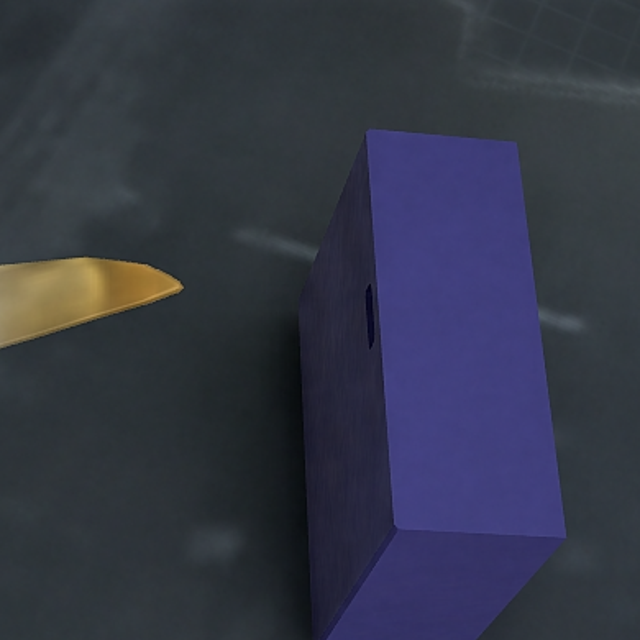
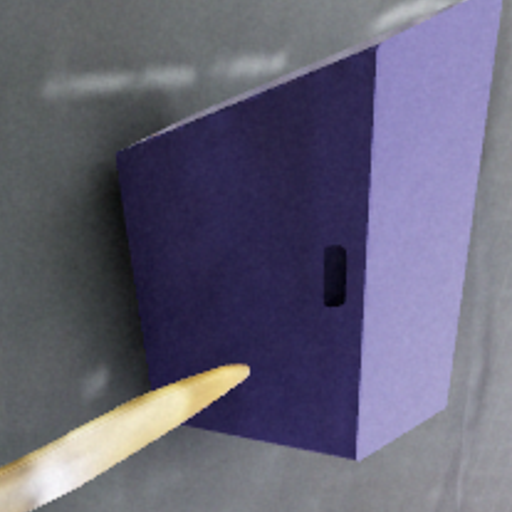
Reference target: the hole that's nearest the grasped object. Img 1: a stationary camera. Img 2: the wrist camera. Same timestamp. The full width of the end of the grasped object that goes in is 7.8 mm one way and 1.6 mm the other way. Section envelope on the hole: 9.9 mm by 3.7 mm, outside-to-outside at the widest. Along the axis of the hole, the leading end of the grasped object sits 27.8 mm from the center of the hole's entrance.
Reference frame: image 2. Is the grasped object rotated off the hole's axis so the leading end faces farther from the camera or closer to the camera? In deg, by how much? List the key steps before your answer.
If it were straight, the grasped object would be seen about 45° from end-on
It's seen about 56° from end-on
Its tail end leans 56 - 45 = 11° farther from the camera, so its leading end points closer to the camera
=> 11 degrees closer
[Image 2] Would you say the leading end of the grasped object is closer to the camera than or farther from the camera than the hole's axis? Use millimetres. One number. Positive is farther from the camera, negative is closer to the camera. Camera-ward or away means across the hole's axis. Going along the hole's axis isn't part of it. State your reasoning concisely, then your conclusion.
Image 2: leading end at (251, 367), hole at (334, 276)
Image 1: leading end at (183, 284), hole at (370, 315)
Let g be the gap along the axis, d the offset away from image 2's camera, and s the offset downward in image 2
s ≈ 6.0 mm
In image 2 it looks 12.1 mm out along the axis: 0.62 g + 0.79 d - 0.03 s = 12.1
In image 1 it looks 25.0 mm out along the axis: 0.97 g + 0.12 d - 0.2 s = 25.0
Solving: g = 27.8 mm, d = -6.3 mm
=> -6.3
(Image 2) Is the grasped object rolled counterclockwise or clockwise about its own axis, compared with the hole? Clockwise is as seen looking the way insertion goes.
Clockwise
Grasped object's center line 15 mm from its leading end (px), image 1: (71, 291)
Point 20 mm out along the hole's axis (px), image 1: (230, 305)
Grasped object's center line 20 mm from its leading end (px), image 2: (128, 432)
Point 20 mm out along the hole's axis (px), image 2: (240, 329)
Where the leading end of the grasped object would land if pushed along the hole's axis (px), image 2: (392, 287)
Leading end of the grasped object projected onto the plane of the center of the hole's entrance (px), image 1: (385, 299)
